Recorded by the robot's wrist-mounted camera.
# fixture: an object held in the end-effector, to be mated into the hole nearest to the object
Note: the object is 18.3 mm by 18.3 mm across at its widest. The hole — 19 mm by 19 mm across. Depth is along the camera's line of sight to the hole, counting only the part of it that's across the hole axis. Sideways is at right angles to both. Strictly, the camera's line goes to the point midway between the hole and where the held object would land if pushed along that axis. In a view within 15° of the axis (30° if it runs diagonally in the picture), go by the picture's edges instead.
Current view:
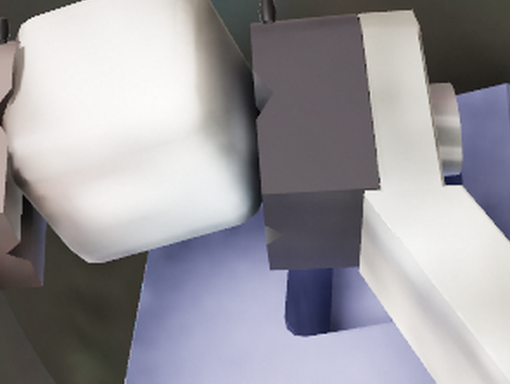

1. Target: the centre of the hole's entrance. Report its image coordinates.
(374, 241)

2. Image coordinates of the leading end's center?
(178, 175)

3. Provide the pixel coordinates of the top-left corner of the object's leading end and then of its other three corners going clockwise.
(97, 132), (261, 82), (271, 226), (88, 276)

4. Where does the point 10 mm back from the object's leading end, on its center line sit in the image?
(132, 111)

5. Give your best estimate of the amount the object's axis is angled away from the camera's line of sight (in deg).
44

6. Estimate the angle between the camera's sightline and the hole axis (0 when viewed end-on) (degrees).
42

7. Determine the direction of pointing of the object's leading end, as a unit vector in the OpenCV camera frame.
[0.39, 0.71, 0.58]

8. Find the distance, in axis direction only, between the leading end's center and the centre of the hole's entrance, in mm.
19.9

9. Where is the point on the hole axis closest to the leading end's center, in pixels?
(292, 116)

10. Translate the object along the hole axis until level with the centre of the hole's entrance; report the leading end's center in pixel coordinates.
(268, 294)

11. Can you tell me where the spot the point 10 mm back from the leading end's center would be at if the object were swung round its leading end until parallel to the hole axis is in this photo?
(126, 107)

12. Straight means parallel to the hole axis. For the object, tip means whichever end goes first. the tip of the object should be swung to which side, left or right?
right

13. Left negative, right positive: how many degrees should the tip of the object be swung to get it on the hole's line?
2°

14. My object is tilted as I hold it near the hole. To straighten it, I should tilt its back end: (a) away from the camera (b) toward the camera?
a

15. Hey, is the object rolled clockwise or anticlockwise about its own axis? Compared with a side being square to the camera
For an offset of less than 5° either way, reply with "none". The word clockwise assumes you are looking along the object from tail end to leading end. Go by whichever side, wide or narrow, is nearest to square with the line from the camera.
Clockwise

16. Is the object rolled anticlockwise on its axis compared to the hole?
Yes
